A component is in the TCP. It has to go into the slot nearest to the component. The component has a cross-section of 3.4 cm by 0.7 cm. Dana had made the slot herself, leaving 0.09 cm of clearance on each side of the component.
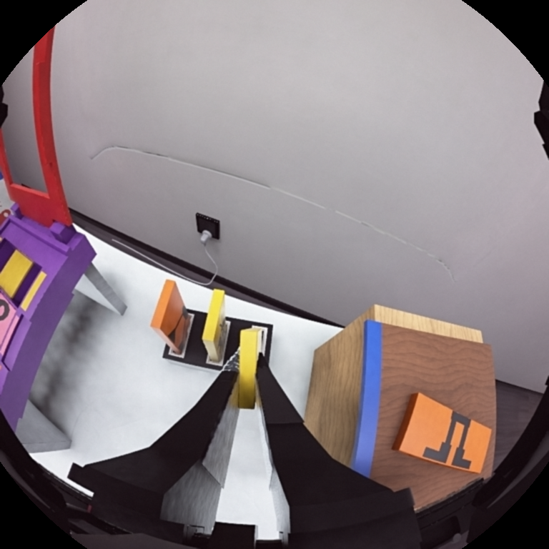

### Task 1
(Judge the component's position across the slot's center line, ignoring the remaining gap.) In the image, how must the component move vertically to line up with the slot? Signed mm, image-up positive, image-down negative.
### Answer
+4.0 mm
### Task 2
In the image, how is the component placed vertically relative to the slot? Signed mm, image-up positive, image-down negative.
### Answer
-4.0 mm
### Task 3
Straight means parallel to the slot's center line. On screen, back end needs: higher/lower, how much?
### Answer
Higher, 19.6°
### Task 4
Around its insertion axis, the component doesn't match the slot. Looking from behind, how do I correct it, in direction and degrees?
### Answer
Clockwise by 5.4°
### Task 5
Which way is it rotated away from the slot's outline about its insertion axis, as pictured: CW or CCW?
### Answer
CCW
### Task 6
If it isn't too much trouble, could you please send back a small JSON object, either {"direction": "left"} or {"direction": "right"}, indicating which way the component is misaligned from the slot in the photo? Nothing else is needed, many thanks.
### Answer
{"direction": "left"}
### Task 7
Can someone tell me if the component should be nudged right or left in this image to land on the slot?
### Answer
It should be nudged right.
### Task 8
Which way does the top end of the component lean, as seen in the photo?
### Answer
Left
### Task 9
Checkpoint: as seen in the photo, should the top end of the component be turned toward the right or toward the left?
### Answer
right
